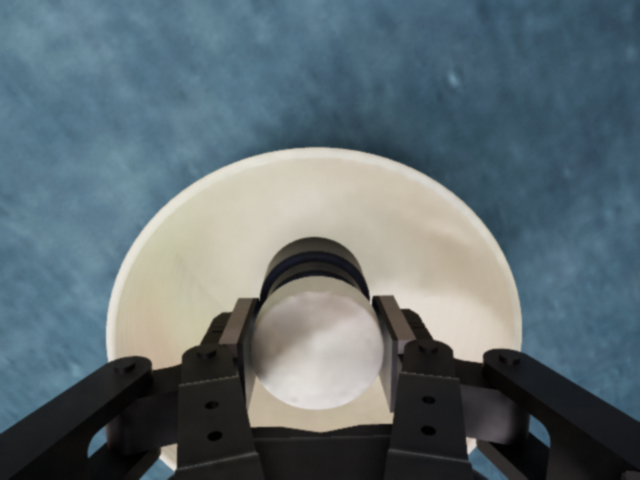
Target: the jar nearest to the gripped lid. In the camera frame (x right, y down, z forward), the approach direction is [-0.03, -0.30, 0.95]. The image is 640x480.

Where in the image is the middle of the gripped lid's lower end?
(316, 333)

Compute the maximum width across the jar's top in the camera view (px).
101 px

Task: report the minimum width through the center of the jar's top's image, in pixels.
90 px

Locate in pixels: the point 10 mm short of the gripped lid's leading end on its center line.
(317, 349)

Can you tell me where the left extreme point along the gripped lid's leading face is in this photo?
(254, 336)

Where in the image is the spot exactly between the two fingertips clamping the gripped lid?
(316, 329)

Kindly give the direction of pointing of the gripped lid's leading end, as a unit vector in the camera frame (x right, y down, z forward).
[-0.03, -0.29, 0.96]

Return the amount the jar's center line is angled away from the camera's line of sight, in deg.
27°

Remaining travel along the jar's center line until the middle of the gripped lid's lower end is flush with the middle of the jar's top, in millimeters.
5.6 mm

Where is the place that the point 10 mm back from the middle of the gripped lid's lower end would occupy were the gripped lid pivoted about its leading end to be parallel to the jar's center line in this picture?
(317, 349)

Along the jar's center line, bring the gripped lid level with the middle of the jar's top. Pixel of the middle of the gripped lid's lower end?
(316, 324)

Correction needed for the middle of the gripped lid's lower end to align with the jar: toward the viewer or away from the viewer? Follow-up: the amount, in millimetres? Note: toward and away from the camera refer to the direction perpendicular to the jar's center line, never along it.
Toward, 1.6 mm

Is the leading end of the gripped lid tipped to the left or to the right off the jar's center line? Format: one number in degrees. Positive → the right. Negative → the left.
0

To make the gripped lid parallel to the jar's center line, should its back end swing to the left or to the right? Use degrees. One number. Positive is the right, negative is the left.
0

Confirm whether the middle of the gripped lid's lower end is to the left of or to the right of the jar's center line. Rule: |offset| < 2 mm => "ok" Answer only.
ok

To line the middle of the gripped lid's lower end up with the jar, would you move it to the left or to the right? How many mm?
Left, 0.2 mm
